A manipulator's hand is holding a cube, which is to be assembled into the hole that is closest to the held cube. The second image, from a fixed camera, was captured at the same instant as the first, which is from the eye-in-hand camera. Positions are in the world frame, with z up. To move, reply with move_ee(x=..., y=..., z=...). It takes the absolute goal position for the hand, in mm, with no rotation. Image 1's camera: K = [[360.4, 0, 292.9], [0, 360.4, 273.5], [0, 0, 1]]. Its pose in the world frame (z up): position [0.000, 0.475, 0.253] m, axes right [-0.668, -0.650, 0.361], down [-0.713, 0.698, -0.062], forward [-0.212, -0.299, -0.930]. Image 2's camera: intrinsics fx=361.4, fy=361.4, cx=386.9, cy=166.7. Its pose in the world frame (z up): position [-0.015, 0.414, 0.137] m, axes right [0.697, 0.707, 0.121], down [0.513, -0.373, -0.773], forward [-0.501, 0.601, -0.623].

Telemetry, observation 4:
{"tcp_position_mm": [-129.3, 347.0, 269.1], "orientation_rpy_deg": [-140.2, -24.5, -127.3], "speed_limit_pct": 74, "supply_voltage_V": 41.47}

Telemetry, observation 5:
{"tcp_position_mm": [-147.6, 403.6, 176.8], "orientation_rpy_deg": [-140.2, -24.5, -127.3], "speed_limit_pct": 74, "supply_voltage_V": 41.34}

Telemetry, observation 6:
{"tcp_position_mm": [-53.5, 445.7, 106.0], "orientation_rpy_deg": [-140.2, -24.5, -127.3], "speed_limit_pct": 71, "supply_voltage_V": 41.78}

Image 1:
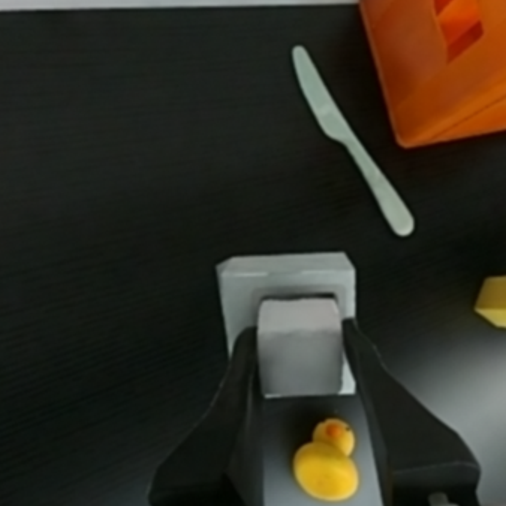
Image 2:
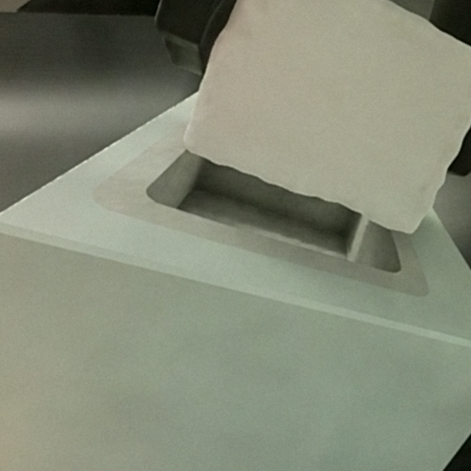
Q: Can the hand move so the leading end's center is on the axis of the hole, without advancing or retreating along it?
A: move_ee(x=-55.4, y=446.2, z=105.7)
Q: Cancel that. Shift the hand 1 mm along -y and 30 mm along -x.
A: move_ee(x=-83.5, y=444.7, z=106.0)
